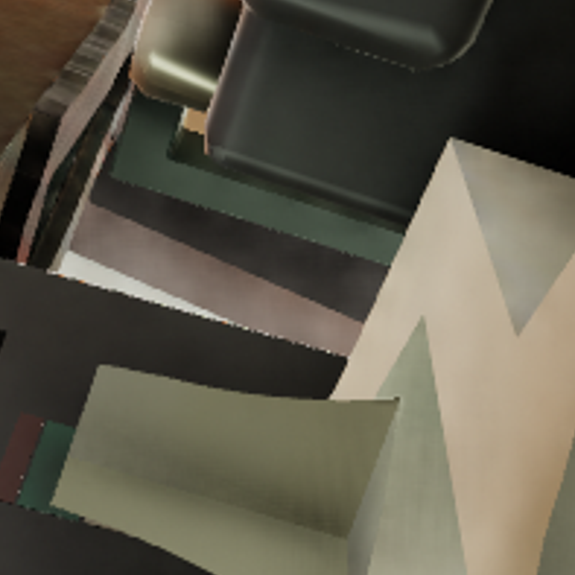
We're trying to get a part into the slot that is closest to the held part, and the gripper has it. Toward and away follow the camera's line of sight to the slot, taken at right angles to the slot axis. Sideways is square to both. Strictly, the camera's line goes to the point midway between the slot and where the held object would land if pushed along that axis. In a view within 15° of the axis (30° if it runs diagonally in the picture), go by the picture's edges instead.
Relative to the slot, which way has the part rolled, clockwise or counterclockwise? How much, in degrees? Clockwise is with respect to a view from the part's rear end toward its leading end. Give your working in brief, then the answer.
Across its leading end, its midline runs from (117, 151) to (537, 286)
Matched to the slot, that would run from (117, 150) to (537, 288)
So it's rolled about 1° counterclockwise
Answer: 1 degree counterclockwise
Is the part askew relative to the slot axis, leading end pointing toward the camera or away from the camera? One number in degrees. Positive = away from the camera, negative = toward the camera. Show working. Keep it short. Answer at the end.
If it were straight, the part would be seen about 45° from end-on
It's seen about 51° from end-on
Its rear end leans 51 - 45 = 6° away from the camera, so its leading end points toward the camera
Answer: -6
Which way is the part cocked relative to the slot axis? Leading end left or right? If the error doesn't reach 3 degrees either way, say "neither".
right
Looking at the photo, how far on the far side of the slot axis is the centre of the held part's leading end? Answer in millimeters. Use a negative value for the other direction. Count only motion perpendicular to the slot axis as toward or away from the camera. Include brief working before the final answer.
Leading end at (329, 219), slot at (300, 255)
Gap along the axis ≈ 11.4 mm
Pushed straight in, it lands at (298, 256)
Its miss has a component of 2.7 px toward the camera
Scale that way ≈ 4.55 px/mm
Offset = 2.7 / 4.55 = 0.6 mm
Answer: -0.6
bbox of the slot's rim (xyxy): [87, 132, 488, 378]
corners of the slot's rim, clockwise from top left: (115, 132), (488, 302), (486, 378), (87, 201)
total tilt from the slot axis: 13 degrees
